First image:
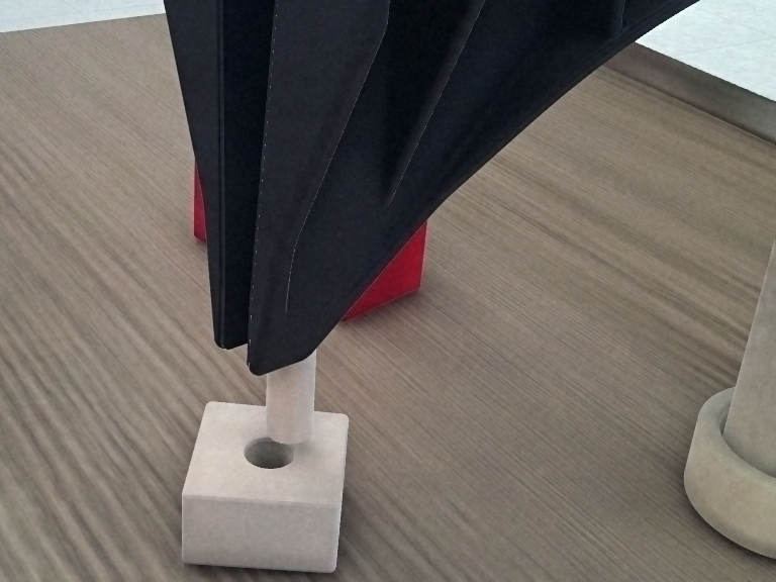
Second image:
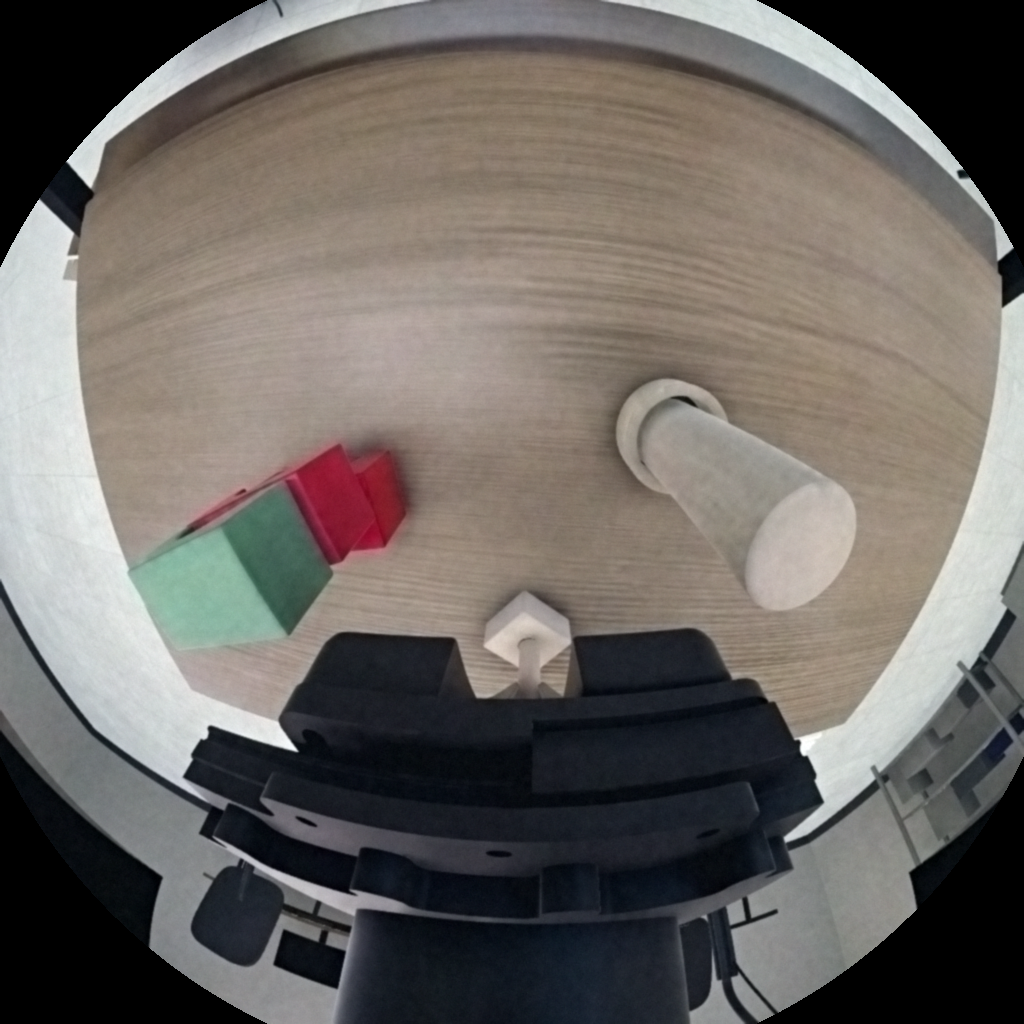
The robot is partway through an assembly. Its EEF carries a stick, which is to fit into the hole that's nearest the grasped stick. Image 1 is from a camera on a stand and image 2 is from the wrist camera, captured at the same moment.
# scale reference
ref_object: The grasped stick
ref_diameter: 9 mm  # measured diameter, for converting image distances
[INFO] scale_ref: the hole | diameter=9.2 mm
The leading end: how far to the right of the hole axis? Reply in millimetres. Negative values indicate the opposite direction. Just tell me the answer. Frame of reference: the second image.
0.4
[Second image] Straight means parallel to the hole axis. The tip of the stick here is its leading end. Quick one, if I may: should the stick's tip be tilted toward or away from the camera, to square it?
Away
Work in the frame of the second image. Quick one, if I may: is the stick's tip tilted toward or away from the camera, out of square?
Toward
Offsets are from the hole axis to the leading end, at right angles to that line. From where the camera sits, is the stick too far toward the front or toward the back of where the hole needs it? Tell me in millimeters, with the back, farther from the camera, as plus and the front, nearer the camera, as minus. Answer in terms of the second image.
-4.0 mm
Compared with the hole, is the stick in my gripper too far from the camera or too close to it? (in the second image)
It's too close to the camera.
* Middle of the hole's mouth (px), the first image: [270, 451]
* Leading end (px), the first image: [289, 430]
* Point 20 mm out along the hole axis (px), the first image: [273, 363]
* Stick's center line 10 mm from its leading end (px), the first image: [290, 387]
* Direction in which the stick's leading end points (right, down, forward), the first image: [-0.06, 0.86, 0.50]
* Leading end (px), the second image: [529, 645]
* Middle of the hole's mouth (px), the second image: [528, 646]
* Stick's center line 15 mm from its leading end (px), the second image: [529, 670]
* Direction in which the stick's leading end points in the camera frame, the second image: [0.04, -0.44, 0.90]
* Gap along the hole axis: 3.5 mm
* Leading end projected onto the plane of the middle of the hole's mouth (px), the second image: [529, 640]
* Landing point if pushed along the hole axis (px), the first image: [288, 445]
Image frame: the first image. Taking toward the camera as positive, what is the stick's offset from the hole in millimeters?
-2.0 mm
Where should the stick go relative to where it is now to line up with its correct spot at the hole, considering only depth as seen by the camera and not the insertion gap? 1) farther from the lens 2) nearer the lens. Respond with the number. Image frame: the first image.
2
